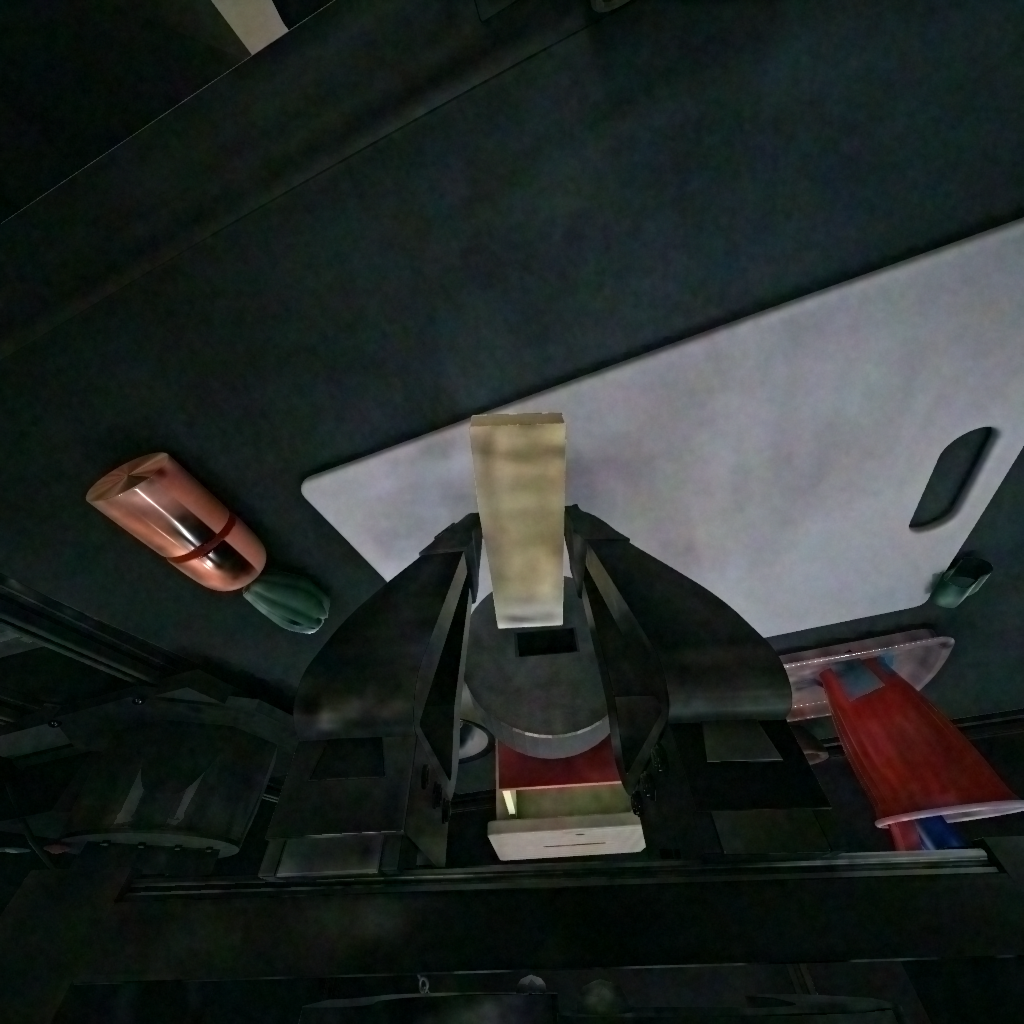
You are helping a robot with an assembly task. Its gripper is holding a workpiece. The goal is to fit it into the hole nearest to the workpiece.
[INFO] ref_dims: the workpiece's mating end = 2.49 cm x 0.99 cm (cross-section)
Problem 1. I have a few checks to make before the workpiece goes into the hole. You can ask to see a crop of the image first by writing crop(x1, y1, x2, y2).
crop(300, 420, 640, 760)
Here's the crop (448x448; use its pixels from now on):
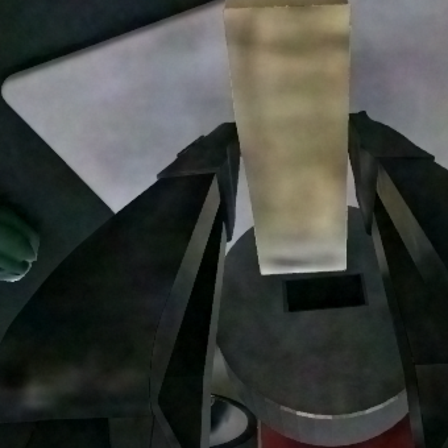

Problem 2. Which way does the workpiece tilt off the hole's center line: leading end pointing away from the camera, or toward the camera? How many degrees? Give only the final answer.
toward, 11°

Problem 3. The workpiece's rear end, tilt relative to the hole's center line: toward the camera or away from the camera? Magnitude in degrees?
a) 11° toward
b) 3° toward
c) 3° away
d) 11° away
d

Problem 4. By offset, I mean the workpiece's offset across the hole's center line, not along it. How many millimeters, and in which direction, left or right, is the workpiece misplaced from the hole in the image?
6.3 mm, left

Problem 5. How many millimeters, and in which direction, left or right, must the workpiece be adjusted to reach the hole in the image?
6.3 mm, right

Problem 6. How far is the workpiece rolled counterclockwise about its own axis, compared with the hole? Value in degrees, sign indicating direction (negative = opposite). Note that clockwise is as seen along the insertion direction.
-2

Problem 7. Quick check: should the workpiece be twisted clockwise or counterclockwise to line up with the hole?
counterclockwise

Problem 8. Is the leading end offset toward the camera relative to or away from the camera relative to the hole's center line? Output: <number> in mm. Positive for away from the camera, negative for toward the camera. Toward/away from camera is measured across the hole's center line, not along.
-5.3

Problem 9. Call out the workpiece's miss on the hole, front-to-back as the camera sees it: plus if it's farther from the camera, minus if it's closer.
-5.3 mm

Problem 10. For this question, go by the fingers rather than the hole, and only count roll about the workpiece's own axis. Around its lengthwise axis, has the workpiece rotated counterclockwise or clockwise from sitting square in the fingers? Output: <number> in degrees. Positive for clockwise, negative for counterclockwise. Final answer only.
0
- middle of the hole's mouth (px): (324, 292)
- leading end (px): (302, 260)
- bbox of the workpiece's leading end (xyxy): [260, 245, 346, 275]
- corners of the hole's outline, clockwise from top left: (285, 281), (360, 274), (365, 304), (287, 311)
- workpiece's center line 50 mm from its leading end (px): (294, 113)
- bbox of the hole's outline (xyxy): [285, 274, 365, 311]
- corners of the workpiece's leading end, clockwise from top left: (261, 250), (342, 245), (346, 271), (260, 275)
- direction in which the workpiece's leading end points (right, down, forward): [0.07, 0.86, 0.51]

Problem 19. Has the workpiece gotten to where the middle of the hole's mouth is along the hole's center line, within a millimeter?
no
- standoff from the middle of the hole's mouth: 28.1 mm
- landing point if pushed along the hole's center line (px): (306, 307)
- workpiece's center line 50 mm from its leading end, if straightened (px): (294, 138)
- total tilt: 11°
